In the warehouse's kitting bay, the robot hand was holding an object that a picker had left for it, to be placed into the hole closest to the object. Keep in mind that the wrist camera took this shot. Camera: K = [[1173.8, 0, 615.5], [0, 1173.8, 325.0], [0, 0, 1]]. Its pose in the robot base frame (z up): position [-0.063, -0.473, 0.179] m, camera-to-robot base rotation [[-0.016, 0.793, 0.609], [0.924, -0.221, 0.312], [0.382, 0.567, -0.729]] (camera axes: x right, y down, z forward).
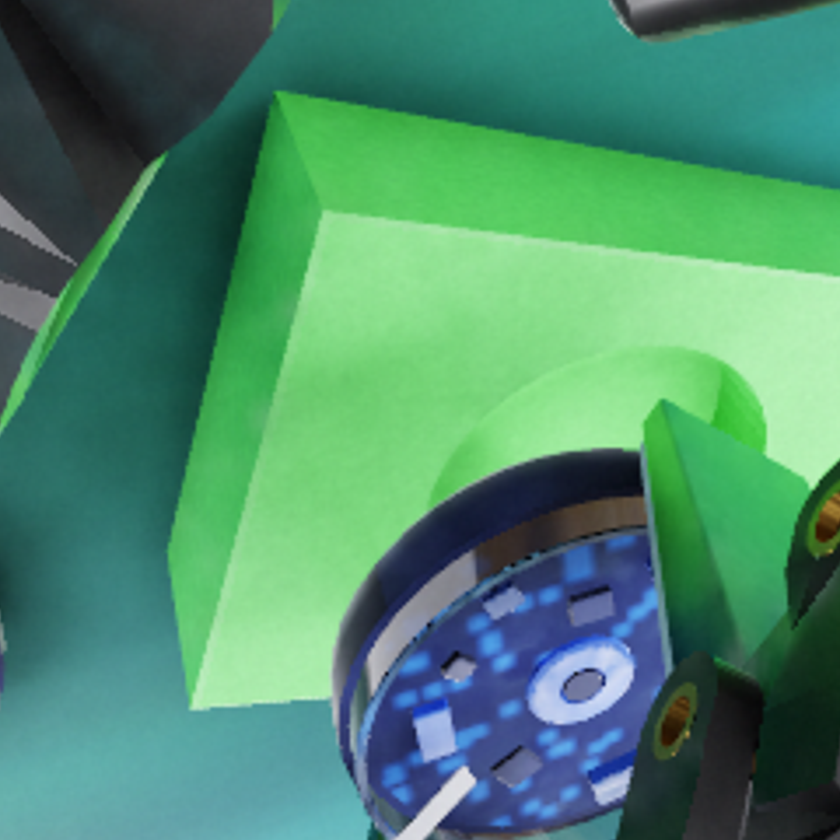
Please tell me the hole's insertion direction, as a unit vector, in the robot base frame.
[0.00, 0.00, -1.00]

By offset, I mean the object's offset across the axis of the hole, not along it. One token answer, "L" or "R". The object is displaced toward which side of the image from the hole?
L

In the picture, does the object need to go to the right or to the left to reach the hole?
It needs to go to the right.

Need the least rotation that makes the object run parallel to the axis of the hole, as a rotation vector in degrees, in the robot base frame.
[-2, 5, 0]

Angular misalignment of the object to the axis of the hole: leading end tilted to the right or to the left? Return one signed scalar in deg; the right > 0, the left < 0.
0

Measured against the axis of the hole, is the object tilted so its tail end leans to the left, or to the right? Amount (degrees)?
0 degrees

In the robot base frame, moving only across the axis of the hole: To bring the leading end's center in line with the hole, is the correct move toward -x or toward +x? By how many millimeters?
+x, 16.4 mm

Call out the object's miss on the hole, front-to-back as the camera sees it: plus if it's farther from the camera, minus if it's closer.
-22.4 mm

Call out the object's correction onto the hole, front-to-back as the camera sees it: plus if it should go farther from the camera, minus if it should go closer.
+22.4 mm

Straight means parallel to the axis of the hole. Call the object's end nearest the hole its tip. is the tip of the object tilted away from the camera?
yes

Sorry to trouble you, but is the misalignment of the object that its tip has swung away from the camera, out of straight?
Yes
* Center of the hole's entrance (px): [603, 495]
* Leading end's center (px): [548, 607]
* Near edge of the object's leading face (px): [472, 473]
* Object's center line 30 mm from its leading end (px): [620, 770]
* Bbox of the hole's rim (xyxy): [423, 345, 765, 624]
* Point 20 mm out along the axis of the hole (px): [647, 574]
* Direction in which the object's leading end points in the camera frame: [-0.35, -0.51, 0.79]
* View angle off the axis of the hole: 50 degrees
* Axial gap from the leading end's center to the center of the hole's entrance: 33.0 mm
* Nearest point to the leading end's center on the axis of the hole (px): [679, 632]
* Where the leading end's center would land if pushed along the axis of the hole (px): [481, 461]
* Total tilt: 5 degrees
